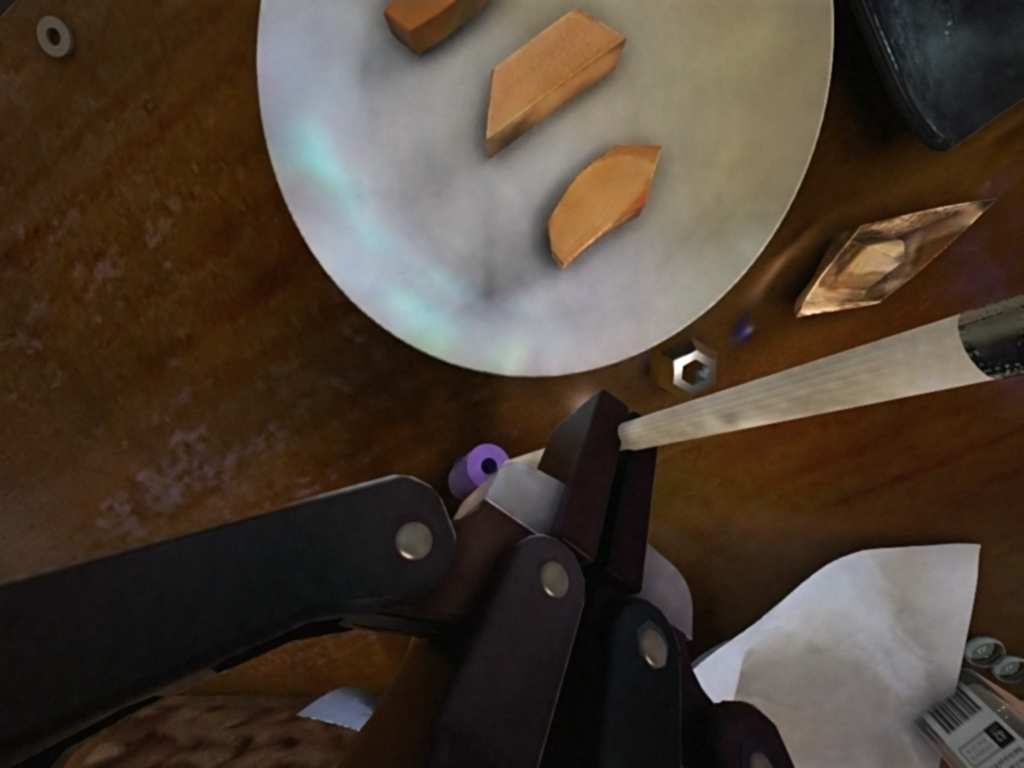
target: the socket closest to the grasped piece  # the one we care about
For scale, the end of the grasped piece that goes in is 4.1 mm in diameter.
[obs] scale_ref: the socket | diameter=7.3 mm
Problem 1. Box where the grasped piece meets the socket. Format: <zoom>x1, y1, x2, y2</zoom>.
<zoom>450, 420, 550, 520</zoom>
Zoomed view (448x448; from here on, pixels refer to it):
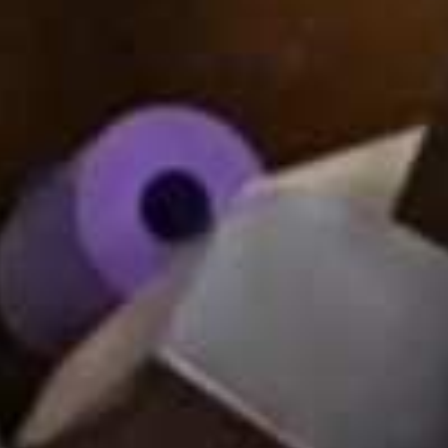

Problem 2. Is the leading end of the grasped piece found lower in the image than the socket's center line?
Yes

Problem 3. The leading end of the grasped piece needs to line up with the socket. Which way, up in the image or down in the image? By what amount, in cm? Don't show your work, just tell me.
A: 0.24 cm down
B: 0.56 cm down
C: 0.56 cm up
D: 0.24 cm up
D

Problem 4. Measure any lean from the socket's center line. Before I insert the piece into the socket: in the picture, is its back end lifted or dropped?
Dropped

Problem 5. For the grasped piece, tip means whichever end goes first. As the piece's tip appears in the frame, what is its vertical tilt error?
Tip tilted up

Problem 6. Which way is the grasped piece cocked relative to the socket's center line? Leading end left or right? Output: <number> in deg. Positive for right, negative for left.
3
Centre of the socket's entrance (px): [175, 206]
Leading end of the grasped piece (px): [204, 228]
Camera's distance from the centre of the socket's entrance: 17.8 cm
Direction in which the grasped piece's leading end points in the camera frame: [-0.30, 0.27, 0.92]
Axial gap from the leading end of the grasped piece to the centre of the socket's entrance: 0.18 cm
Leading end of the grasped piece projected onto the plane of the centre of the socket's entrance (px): [198, 232]
